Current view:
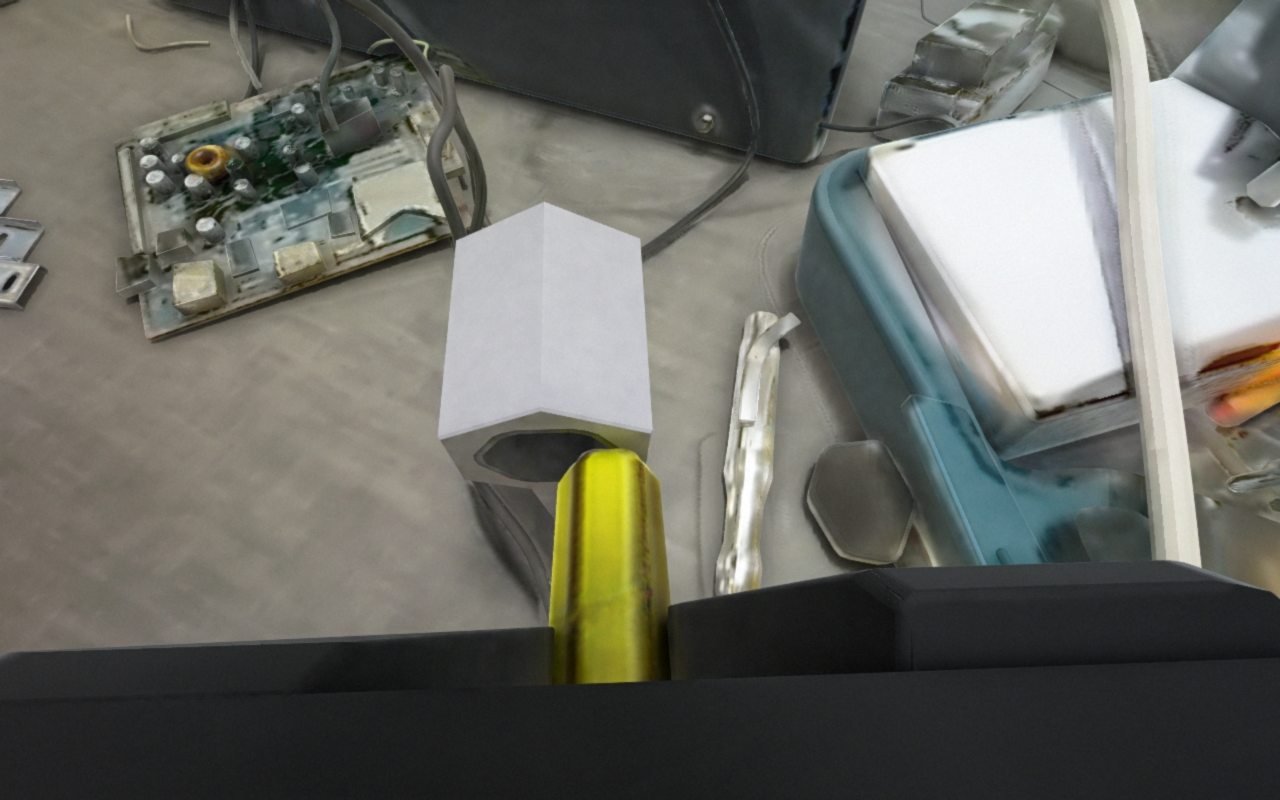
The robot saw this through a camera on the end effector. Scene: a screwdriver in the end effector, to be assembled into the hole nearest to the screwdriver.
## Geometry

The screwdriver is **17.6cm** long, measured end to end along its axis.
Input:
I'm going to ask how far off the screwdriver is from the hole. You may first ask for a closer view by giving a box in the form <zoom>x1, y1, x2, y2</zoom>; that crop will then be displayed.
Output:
<zoom>340, 390, 740, 790</zoom>
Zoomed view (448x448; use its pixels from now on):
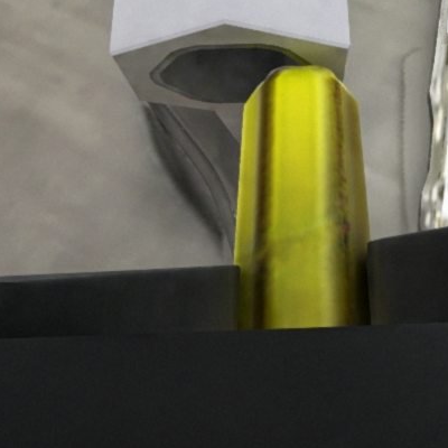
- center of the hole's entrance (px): (236, 76)
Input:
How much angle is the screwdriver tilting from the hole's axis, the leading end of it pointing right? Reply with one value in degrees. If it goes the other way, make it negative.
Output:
1
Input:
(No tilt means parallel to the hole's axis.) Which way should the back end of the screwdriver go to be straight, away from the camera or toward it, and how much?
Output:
Away from the camera, 14 degrees.
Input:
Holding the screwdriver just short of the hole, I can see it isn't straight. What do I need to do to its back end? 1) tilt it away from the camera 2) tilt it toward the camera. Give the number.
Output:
1
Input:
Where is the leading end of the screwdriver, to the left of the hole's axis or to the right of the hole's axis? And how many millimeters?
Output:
right, 11.0 mm
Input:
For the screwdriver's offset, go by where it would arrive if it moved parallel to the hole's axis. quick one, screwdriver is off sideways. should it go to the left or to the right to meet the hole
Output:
to the left
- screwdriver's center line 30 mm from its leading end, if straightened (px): (305, 261)
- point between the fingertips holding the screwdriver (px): (304, 303)
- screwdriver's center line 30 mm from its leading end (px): (304, 249)
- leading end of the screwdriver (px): (299, 80)
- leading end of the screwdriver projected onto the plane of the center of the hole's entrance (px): (299, 74)
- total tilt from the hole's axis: 14 degrees
